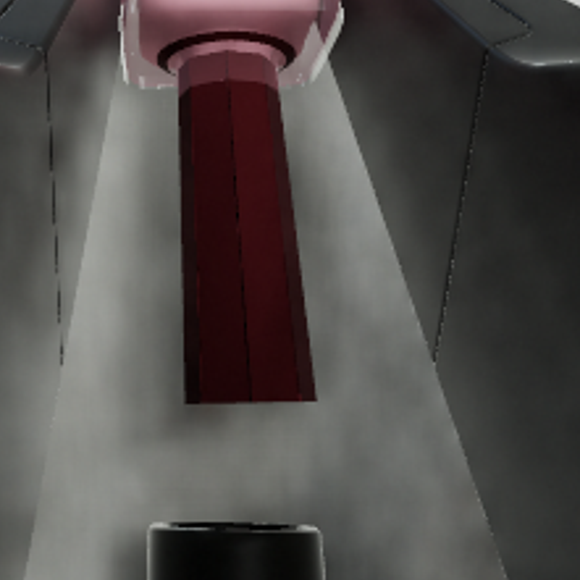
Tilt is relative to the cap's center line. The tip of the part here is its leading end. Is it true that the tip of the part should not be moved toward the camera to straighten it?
No
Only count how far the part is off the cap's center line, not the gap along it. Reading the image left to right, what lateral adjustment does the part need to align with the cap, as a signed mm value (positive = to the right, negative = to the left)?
-2.2 mm
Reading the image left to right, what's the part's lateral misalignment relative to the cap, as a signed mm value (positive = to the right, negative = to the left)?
+2.2 mm
